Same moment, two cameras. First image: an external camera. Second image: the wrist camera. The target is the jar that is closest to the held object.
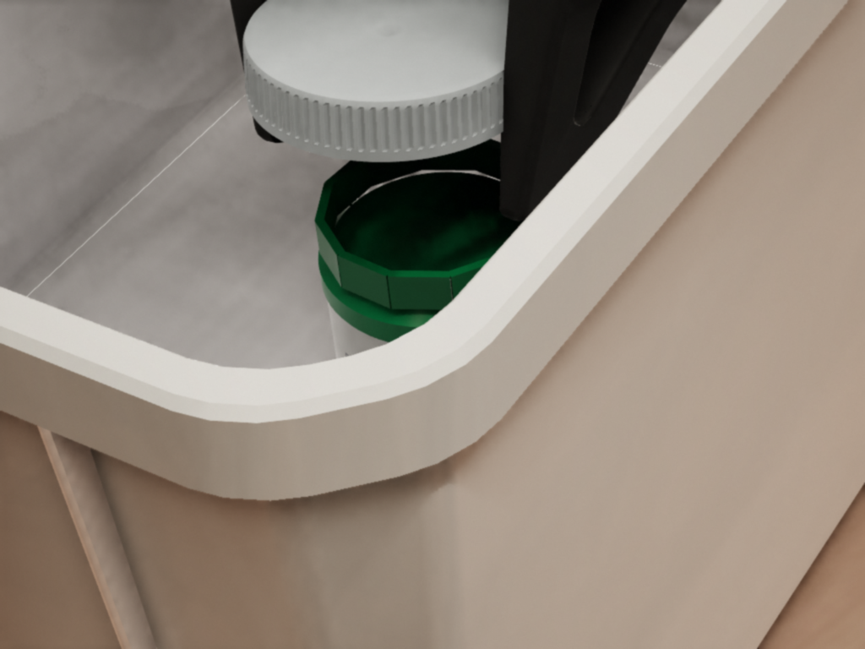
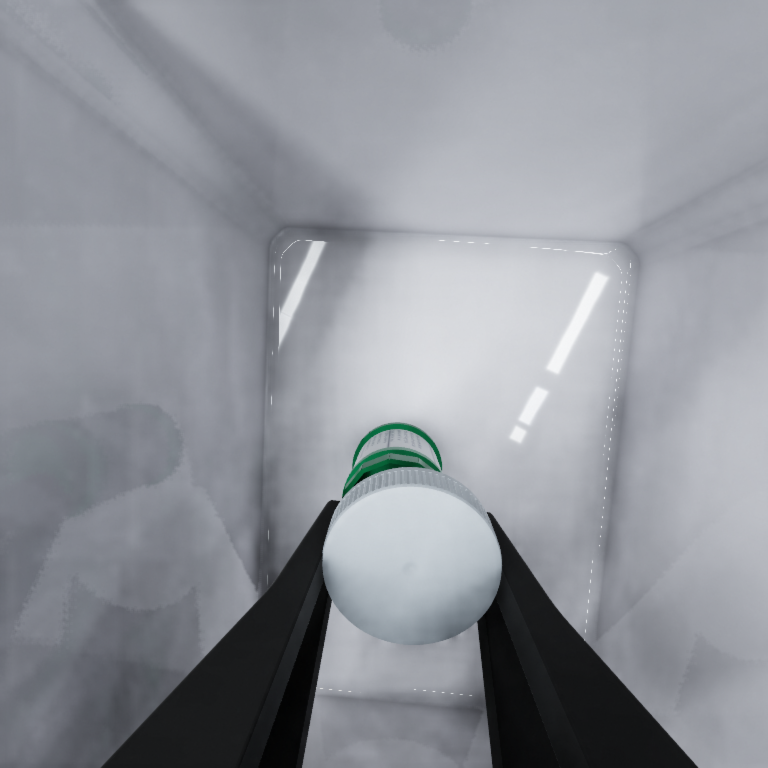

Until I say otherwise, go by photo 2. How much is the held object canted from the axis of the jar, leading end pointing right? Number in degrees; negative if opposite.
0

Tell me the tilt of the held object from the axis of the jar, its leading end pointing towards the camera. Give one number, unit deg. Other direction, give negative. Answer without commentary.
6

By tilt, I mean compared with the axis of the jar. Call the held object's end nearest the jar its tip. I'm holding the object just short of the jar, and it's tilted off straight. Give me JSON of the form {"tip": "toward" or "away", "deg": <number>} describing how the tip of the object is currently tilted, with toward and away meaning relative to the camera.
{"tip": "toward", "deg": 6}

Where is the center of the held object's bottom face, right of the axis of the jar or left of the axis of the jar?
Right

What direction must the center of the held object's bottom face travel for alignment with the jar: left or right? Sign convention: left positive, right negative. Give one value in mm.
3.7

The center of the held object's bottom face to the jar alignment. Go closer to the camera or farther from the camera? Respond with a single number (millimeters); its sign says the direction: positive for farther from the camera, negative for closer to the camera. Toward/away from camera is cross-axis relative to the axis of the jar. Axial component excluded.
2.0

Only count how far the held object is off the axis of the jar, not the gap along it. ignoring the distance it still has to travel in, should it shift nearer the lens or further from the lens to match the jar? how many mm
further from the lens, 2.0 mm
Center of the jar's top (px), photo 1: (432, 202)
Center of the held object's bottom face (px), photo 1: (390, 86)
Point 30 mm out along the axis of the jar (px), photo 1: (414, 33)
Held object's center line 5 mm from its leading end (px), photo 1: (389, 55)
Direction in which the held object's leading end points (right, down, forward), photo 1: [0.03, 0.81, 0.58]
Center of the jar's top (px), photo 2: (396, 514)
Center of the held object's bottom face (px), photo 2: (410, 544)
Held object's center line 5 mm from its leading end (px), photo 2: (410, 557)
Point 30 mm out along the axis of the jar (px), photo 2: (394, 572)
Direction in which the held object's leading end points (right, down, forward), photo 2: [0.05, -0.19, 0.98]
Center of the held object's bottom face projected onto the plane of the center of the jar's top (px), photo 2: (408, 508)
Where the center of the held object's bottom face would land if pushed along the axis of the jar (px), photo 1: (404, 204)

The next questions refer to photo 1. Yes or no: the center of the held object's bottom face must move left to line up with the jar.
No

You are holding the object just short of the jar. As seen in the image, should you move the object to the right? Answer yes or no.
Yes
